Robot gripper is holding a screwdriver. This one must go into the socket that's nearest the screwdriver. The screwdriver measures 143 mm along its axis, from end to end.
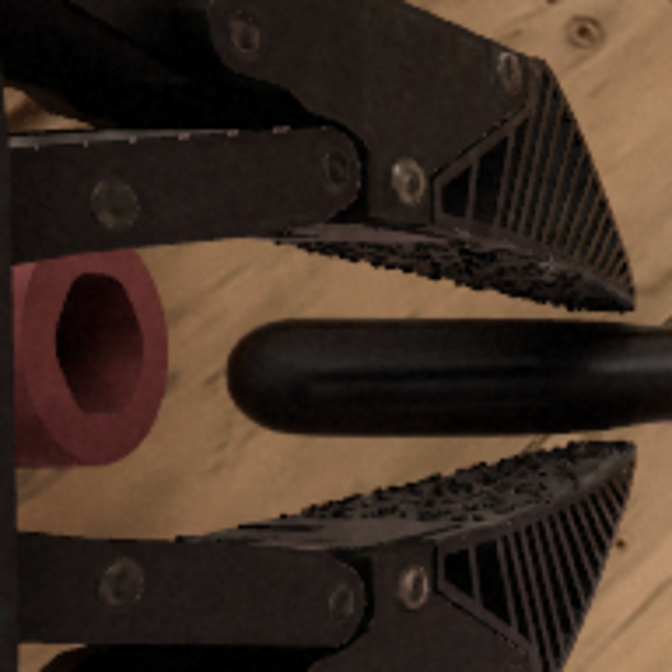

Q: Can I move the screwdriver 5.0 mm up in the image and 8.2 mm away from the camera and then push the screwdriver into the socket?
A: Not yet. That move goes the wrong way. Move the screwdriver 5.0 mm up in the image and 8.2 mm towards the camera. Then push it straight in.
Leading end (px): (232, 375)
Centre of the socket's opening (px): (102, 345)
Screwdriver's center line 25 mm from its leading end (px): (405, 375)
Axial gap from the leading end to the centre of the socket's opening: 13.5 mm
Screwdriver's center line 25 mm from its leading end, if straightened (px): (404, 373)
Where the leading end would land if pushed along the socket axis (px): (135, 377)
